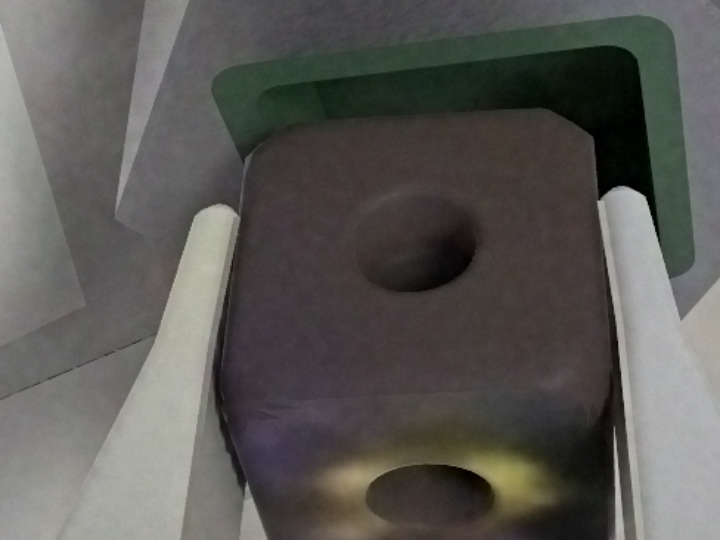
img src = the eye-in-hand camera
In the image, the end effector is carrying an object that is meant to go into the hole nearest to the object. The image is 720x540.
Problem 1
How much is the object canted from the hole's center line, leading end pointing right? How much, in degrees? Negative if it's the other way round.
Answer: 1

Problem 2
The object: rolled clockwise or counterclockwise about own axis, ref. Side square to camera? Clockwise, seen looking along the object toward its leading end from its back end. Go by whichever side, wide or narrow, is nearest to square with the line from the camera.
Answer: counterclockwise

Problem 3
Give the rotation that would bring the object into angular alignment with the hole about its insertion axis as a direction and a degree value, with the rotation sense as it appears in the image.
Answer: anticlockwise 5 deg

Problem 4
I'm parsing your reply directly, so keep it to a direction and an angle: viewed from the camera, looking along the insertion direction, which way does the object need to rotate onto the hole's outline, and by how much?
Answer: counterclockwise 5°

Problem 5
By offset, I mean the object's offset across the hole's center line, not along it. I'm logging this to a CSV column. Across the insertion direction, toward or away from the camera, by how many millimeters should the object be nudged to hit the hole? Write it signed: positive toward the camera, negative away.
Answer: 3.1

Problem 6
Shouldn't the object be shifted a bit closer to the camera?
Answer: Yes

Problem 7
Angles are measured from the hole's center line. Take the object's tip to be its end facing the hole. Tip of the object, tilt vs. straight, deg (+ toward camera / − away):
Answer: -4°

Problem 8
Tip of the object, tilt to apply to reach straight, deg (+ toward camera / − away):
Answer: 4°

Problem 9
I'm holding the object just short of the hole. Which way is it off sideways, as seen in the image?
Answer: Left.

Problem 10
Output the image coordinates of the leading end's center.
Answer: [432, 213]

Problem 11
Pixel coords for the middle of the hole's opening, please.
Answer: [470, 182]

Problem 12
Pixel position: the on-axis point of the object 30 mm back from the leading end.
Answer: [430, 459]

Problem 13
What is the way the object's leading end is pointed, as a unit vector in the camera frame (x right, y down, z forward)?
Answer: [-0.01, -0.74, 0.67]

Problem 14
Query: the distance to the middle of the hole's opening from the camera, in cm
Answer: 16.9 cm

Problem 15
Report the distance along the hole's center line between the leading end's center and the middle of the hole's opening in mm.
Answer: 1.8 mm

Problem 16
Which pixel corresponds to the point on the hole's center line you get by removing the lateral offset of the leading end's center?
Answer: [471, 195]

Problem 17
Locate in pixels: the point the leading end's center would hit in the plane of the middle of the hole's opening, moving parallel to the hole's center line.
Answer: [432, 199]
